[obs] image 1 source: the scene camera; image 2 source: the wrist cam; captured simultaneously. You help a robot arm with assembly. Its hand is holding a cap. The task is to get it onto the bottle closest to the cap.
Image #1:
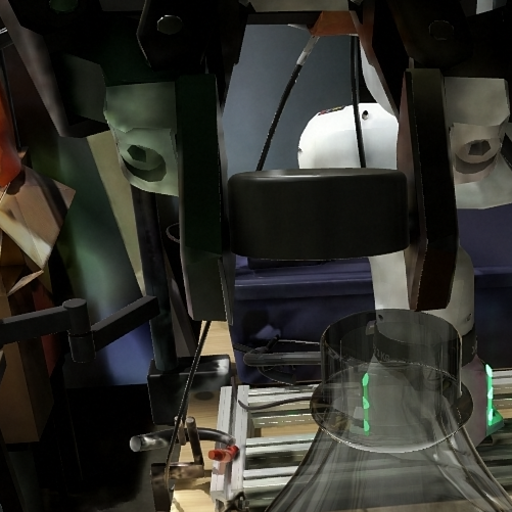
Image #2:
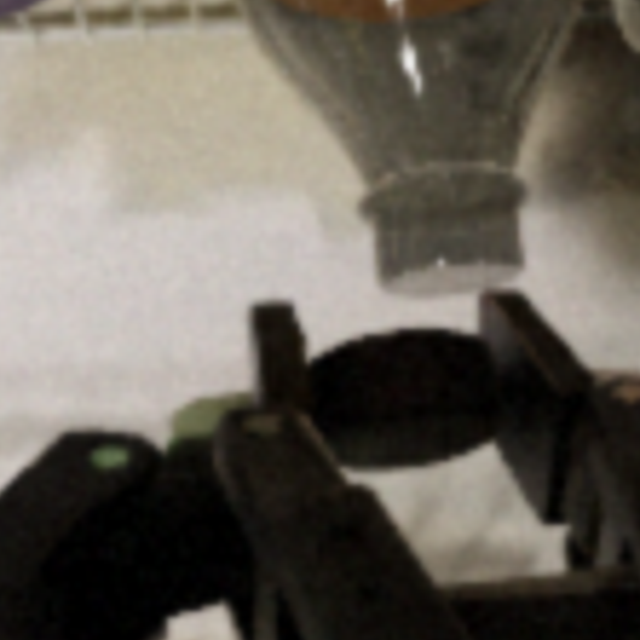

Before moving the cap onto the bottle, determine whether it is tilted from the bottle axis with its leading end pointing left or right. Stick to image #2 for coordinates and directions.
Left
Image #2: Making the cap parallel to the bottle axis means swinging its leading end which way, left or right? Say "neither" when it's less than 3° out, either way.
Right
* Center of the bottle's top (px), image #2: (451, 282)
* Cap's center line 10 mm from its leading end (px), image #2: (404, 427)
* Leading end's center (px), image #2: (396, 367)
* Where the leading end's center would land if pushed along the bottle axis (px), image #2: (390, 277)
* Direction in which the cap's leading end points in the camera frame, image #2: [-0.04, -0.83, 0.56]
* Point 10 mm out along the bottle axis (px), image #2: (456, 341)
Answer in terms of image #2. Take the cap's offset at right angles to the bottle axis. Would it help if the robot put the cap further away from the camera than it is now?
Yes
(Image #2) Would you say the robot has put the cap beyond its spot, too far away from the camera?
No
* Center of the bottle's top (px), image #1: (390, 333)
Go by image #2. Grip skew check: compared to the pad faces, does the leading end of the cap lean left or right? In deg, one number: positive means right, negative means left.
0
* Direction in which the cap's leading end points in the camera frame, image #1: [0.02, 0.97, 0.24]
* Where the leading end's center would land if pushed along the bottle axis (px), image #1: (325, 326)
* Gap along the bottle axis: 14.5 mm
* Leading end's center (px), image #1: (320, 248)
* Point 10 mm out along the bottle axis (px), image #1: (388, 279)
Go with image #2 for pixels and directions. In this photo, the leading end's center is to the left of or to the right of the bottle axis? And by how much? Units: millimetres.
Left, 9.7 mm
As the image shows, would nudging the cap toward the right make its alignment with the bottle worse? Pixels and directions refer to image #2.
No
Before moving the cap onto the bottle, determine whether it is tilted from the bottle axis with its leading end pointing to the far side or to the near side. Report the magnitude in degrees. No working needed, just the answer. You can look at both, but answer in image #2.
Far side, 12°
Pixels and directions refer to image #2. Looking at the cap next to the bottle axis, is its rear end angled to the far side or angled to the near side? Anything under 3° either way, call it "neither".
Near side
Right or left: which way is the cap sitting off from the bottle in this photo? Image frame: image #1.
left
